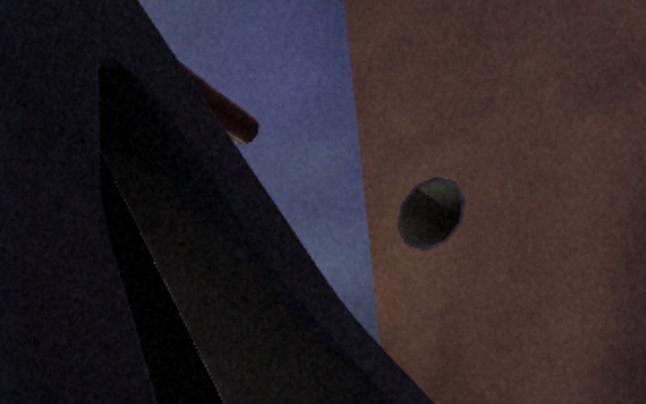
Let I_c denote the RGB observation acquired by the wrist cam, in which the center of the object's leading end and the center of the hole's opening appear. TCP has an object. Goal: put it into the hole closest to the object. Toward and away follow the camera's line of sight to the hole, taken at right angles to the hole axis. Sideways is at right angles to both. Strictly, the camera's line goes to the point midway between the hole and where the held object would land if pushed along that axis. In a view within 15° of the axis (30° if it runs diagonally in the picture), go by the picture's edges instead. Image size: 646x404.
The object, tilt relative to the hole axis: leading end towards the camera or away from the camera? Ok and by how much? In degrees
Away, 3 degrees
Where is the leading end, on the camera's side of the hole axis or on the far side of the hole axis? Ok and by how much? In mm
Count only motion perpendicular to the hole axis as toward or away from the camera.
Far side, 0.2 mm
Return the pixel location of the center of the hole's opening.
(430, 213)
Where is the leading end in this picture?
(247, 131)
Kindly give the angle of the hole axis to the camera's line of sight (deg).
42 degrees
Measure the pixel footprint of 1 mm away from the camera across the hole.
7.5
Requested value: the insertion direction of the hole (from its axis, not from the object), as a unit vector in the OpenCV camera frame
[0.72, 0.46, 0.52]
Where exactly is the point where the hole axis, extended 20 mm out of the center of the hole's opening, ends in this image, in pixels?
(312, 129)
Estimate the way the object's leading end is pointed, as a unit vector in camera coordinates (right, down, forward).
[0.69, 0.44, 0.57]
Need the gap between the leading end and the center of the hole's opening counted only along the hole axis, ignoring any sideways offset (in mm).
26.3 mm
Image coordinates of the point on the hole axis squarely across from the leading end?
(271, 99)
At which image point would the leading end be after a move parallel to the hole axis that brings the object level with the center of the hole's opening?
(409, 241)
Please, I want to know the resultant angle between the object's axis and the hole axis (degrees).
3 degrees
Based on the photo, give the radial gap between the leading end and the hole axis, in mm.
3.7 mm
